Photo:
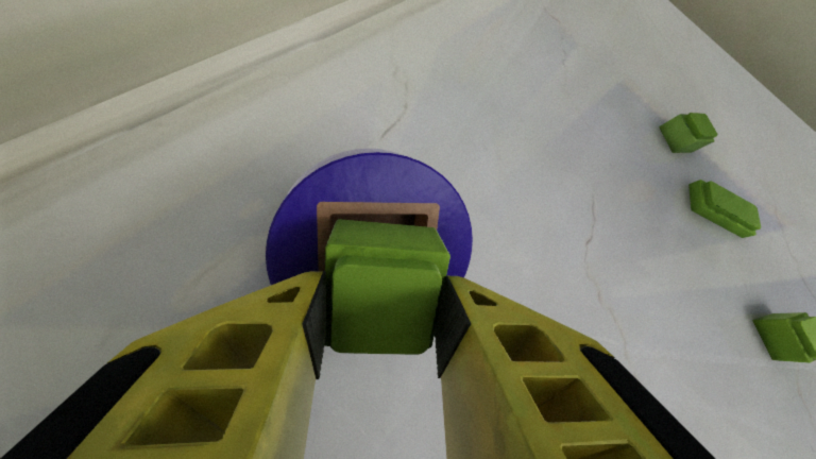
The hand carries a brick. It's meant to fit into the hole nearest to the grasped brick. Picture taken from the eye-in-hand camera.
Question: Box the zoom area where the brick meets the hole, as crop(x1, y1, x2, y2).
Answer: crop(270, 180, 460, 370)
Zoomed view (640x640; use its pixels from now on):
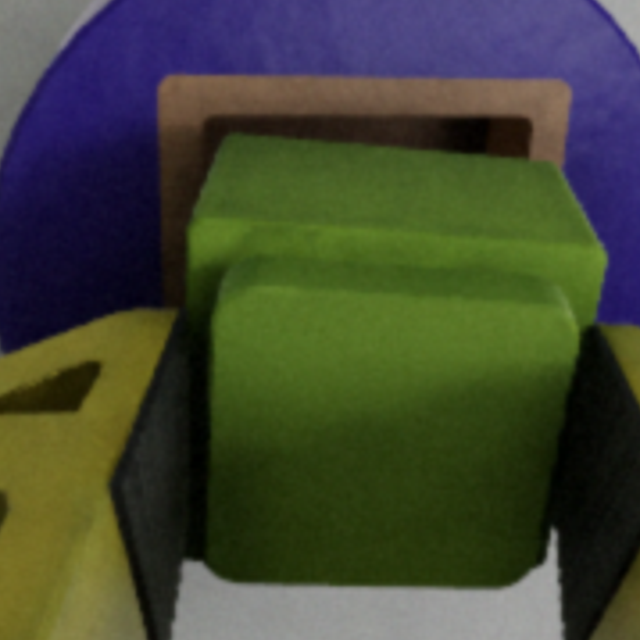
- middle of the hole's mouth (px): x=368, y=268
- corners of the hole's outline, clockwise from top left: x=201, y=115, x=533, y=116, x=504, y=393, x=204, y=418
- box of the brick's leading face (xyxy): [209, 131, 561, 436]
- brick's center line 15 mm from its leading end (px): x=382, y=383
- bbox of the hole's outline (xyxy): [201, 115, 533, 418]
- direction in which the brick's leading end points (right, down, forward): [-0.10, -0.36, 0.93]
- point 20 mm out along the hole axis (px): x=408, y=367
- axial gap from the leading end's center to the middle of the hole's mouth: 6.1 mm
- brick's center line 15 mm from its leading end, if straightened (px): x=411, y=377
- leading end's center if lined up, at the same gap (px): x=378, y=294
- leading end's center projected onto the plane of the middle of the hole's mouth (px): x=368, y=270
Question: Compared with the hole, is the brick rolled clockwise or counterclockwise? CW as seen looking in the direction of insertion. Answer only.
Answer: clockwise
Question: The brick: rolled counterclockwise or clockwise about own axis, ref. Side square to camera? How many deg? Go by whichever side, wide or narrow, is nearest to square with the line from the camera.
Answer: 8° clockwise
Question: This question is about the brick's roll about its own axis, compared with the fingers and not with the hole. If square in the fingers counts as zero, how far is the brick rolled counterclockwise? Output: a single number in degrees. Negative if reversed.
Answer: -1
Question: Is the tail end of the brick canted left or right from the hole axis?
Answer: left
